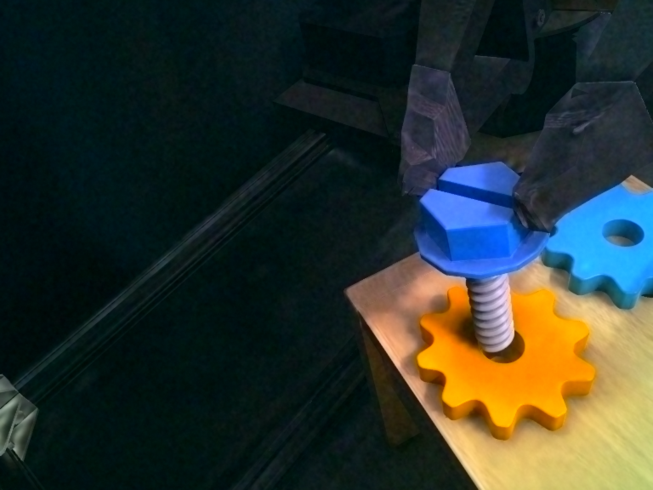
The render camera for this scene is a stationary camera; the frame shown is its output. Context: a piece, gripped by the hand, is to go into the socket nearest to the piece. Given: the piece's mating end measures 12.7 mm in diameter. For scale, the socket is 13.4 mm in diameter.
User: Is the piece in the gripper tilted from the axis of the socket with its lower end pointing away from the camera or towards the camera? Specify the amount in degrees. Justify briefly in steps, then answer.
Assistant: Lower end at (494, 339)
50 mm back along its center line: (477, 223)
If it were straight, that would be at (499, 230)
The difference has a component of 6.9 px away from the camera
At about 2.85 px/mm, that's 6.9 / 2.85 = 2.4 mm
Its top leans asin(2.4 / 50) = 3° that way, so its lower end points towards the camera
Answer: Towards, 3 degrees

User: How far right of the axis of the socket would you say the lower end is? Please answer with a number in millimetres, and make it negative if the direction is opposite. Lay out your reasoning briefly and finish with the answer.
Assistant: Lower end at (494, 339), socket at (501, 344)
Gap along the axis ≈ 1.0 mm
Pushed straight in, it lands at (494, 341)
Its miss has a component of 7.6 px left
Scale that way ≈ 3.34 px/mm
Offset = 7.6 / 3.34 = 2.3 mm
Answer: -2.3

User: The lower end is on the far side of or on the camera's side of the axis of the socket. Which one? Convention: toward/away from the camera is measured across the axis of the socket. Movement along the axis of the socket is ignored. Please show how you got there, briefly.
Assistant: Lower end at (494, 339), socket at (501, 344)
Gap along the axis ≈ 1.0 mm
Pushed straight in, it lands at (494, 341)
Its miss has a component of 1.8 px away from the camera
Scale that way ≈ 2.7 px/mm
Offset = 1.8 / 2.7 = 0.7 mm
Answer: Far side

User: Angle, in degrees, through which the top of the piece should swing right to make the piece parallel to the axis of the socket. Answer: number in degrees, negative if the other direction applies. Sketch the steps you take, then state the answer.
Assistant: Lower end at (494, 339)
50 mm back along its center line: (477, 223)
If it were straight, that would be at (499, 230)
The difference has a component of 23.2 px left
At about 4.13 px/mm, that's 23.2 / 4.13 = 5.6 mm
Its top leans asin(5.6 / 50) = 6° that way, so its lower end points right
Answer: 6
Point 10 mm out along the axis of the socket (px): (502, 326)
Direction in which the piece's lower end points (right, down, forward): [0.29, 0.71, 0.64]
